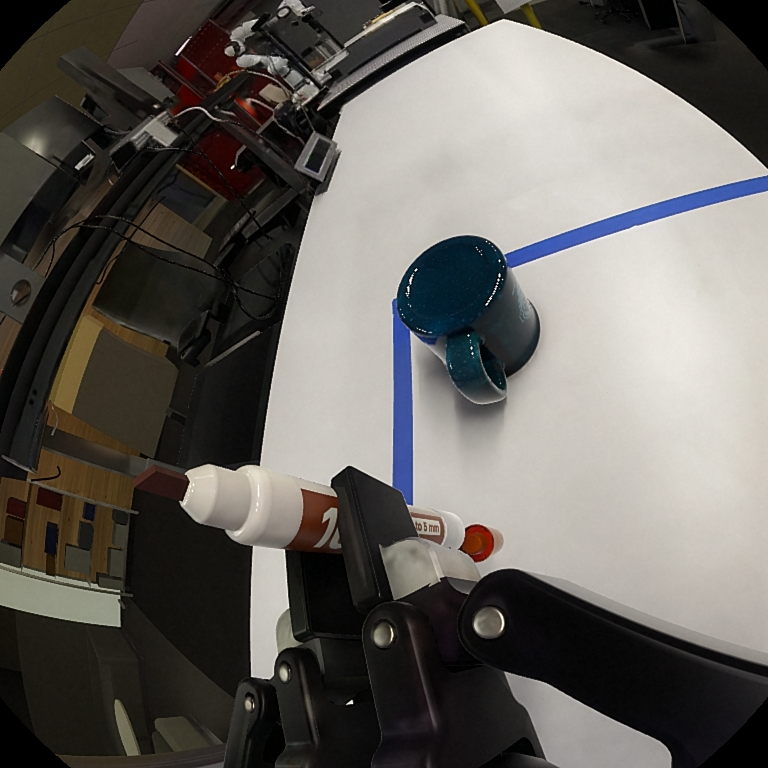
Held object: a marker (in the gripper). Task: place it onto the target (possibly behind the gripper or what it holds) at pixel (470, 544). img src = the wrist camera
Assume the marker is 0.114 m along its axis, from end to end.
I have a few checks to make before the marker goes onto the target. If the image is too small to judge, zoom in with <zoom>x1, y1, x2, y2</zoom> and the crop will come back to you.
<zoom>390, 480, 500, 590</zoom>
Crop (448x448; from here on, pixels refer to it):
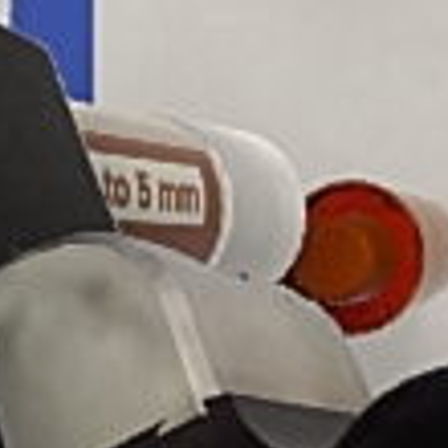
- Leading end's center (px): (224, 217)
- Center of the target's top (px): (329, 260)
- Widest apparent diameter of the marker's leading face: 176 px
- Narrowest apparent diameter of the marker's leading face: 159 px
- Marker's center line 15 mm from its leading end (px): (149, 211)
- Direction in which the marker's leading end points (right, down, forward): [0.60, 0.39, 0.70]
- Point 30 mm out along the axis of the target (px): (208, 273)
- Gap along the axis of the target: 23.2 mm
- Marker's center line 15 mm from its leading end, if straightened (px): (150, 218)
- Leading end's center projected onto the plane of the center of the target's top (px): (314, 214)
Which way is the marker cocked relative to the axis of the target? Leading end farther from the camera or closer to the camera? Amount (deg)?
0 degrees
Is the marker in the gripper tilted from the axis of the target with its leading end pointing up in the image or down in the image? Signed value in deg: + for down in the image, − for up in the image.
+2
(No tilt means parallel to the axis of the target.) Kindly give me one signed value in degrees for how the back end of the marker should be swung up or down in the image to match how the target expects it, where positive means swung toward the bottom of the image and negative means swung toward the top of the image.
+2°
